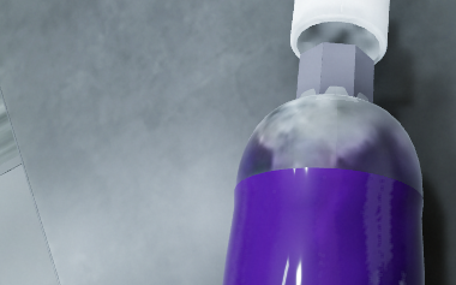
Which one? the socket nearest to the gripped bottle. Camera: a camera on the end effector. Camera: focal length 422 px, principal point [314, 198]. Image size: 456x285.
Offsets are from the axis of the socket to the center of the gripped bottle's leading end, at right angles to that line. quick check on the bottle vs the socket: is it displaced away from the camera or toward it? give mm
away from the camera, 2.8 mm
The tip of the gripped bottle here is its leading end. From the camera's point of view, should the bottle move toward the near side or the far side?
Toward the near side.
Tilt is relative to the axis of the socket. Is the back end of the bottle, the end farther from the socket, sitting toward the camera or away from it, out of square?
Toward the camera
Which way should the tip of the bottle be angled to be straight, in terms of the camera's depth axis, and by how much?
Toward the camera, 4°
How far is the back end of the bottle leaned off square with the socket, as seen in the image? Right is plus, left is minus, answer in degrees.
2°
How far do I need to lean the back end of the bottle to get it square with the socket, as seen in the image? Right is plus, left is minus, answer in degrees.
-2°
